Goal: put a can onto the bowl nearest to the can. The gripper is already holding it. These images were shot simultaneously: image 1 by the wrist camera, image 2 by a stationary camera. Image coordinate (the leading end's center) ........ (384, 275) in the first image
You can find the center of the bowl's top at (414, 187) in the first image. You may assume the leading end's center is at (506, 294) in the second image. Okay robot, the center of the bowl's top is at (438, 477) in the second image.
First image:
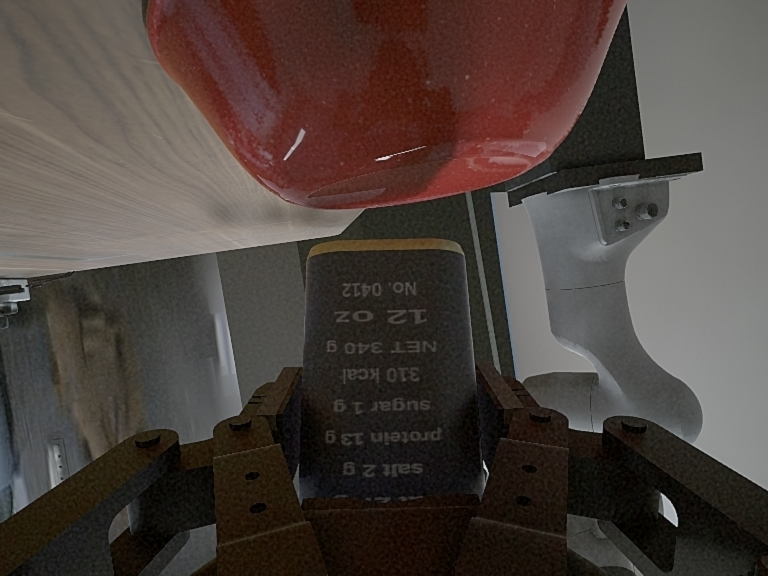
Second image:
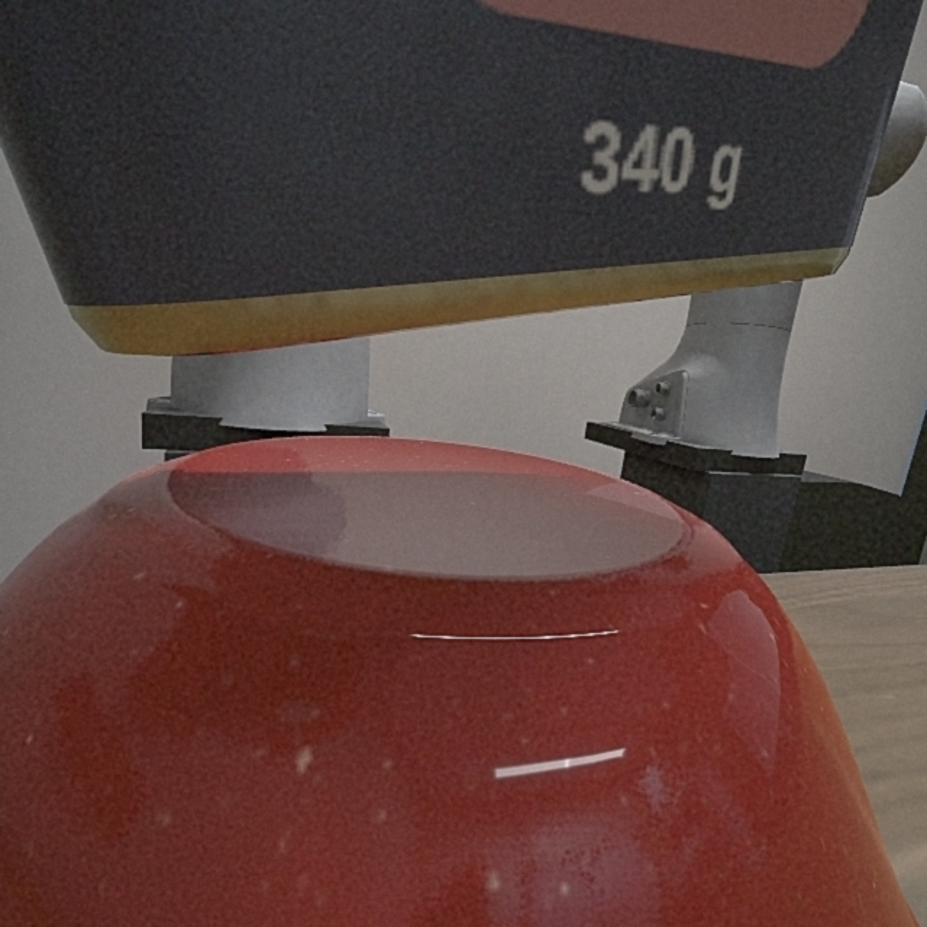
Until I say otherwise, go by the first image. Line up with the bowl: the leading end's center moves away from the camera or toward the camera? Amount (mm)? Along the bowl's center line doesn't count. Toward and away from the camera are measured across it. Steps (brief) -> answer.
The first image: leading end at (384, 275), bowl at (414, 187)
The second image: leading end at (506, 294), bowl at (438, 477)
Let g be the gap along the axis, d the offset away from the first image's camera, and s the offset to the right in the first image
s ≈ -15.6 mm
In the first image it looks 29.6 mm out along the axis: 0.99 g + 0.14 d + 0.01 s = 29.6
In the second image it looks 6.6 mm across the axis (right is positive): 0.86 d - 0.52 s = 6.6
Solving: g = 30.3 mm, d = -1.8 mm
Answer: 1.8 mm away
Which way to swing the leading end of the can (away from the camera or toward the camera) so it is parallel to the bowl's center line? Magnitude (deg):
15° toward
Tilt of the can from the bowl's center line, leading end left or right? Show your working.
Leading end at (384, 275)
50 mm back along its center line: (388, 413)
If it were straight, that would be at (404, 405)
The difference has a component of 15.0 px left
At about 2.74 px/mm, that's 15.0 / 2.74 = 5.5 mm
Its tail end leans asin(5.5 / 50) = 6° that way, so its leading end points right
Answer: Right
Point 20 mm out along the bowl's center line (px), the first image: (421, 241)
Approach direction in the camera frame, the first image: [-0.15, -0.99, -0.05]
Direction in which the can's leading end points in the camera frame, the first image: [-0.02, -0.98, 0.20]
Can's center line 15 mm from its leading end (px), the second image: (504, 168)
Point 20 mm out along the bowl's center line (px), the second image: (450, 364)
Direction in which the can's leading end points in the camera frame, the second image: [0.05, 0.91, 0.41]
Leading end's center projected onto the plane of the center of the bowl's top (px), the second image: (480, 503)
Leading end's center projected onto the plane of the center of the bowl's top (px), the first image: (372, 193)
